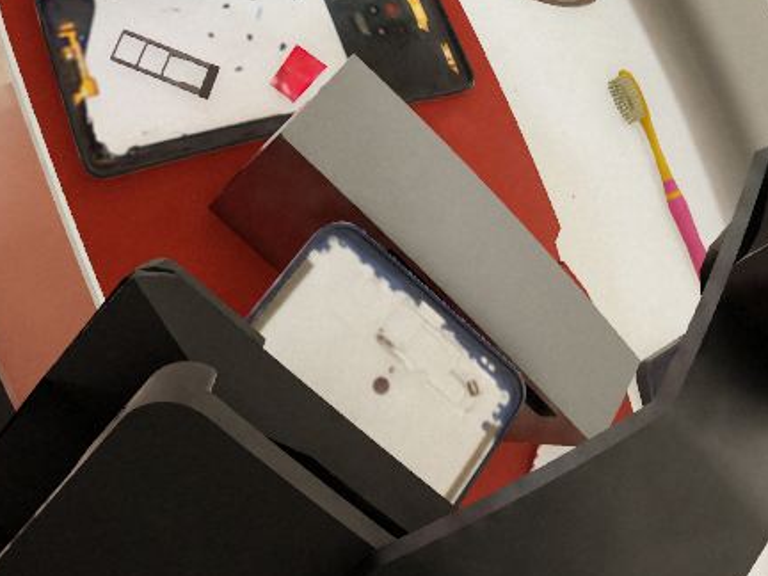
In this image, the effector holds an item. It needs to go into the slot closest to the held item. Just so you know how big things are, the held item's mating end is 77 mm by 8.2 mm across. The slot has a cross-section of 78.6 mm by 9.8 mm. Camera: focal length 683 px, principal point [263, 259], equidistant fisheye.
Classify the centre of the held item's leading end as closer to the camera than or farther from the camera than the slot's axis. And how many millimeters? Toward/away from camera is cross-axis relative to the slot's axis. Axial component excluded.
Closer, 18.0 mm

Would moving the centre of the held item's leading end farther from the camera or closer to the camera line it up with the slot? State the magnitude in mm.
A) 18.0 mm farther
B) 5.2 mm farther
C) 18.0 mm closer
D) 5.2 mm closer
A

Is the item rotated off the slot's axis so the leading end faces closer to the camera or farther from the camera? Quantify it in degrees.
Closer, 4.1°

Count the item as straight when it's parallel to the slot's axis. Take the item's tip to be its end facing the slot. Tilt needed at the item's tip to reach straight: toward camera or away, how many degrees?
Away, 4.1°

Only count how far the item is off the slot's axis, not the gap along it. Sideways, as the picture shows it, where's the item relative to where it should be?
Too far left

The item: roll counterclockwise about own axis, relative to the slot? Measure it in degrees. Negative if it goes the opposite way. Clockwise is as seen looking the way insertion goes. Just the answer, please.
+4.4

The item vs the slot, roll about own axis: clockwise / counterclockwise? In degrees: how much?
Counterclockwise, 4.4°

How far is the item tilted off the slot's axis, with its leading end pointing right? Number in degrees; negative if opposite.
+1.0

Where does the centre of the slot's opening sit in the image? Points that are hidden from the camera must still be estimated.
[472, 340]

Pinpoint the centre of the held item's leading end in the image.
[437, 302]

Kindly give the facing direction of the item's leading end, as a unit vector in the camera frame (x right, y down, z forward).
[0.61, -0.74, 0.27]

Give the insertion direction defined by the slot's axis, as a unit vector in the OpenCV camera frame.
[0.60, -0.72, 0.34]

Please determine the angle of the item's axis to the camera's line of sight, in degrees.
68.2°

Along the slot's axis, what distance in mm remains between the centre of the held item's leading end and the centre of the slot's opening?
4.7 mm

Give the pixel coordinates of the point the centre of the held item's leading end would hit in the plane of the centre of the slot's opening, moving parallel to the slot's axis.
[446, 289]
